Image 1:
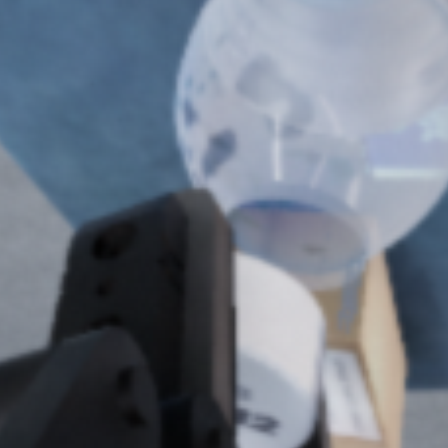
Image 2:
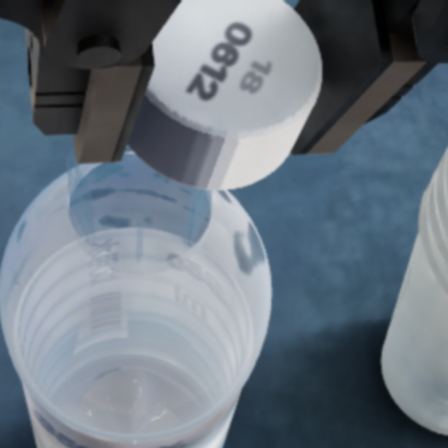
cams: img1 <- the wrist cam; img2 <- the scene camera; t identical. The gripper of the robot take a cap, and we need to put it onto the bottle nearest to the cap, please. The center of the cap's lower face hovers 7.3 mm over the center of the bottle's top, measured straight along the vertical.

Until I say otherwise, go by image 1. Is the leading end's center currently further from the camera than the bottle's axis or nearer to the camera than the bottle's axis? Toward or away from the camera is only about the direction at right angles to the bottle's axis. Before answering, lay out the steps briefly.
Image 1: leading end at (226, 313), bottle at (278, 309)
Image 2: leading end at (204, 113), bottle at (142, 160)
Let g be the gap along the axis, d the offset away from image 1's camera, and s the offset to the right in image 1
s ≈ -7.8 mm
In image 1 it looks 2.3 mm out along the axis: 0.86 g + 0.51 d + 0.02 s = 2.3
In image 2 it looks 9.9 mm across the axis (right is positive): -0.94 d - 0.35 s = 9.9
Solving: g = 7.4 mm, d = -7.6 mm
=> Nearer

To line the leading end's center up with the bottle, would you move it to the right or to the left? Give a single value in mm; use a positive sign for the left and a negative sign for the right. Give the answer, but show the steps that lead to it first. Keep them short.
Leading end at (226, 313), bottle at (278, 309)
Gap along the axis ≈ 7.3 mm
Pushed straight on, it lands at (236, 272)
Its miss has a component of 48.9 px to the left
Scale that way ≈ 6.26 px/mm
Offset = 48.9 / 6.26 = 7.8 mm
=> -7.8

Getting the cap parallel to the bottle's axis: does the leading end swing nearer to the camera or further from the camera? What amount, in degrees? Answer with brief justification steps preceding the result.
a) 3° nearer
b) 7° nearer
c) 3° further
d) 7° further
If it were straight, the cap would be seen about 60° from end-on
It's seen about 53° from end-on
Its tail end leans 60 - 53 = 7° nearer to the camera, so its leading end points further from the camera
=> b

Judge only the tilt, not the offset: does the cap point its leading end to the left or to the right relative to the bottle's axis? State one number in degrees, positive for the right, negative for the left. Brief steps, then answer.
Leading end at (226, 313)
10 mm back along its center line: (214, 369)
If it were straight, that would be at (212, 373)
The difference has a component of 1.0 px to the right
At about 6.96 px/mm, that's 1.0 / 6.96 = 0.1 mm
Its tail end leans asin(0.1 / 10) = 1° that way, so its leading end points to the left
=> -1
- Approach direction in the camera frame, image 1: [0.24, -0.66, 0.71]
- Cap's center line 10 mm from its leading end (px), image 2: (217, 74)
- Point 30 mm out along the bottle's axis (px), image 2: (148, 28)
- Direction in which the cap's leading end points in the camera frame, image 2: [-0.18, 0.41, 0.89]
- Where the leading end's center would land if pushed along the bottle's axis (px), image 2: (201, 141)

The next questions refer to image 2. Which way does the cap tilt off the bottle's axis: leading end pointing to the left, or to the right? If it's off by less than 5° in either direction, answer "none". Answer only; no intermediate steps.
Left

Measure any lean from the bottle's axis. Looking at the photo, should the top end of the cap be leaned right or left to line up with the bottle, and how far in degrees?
Left, 6°
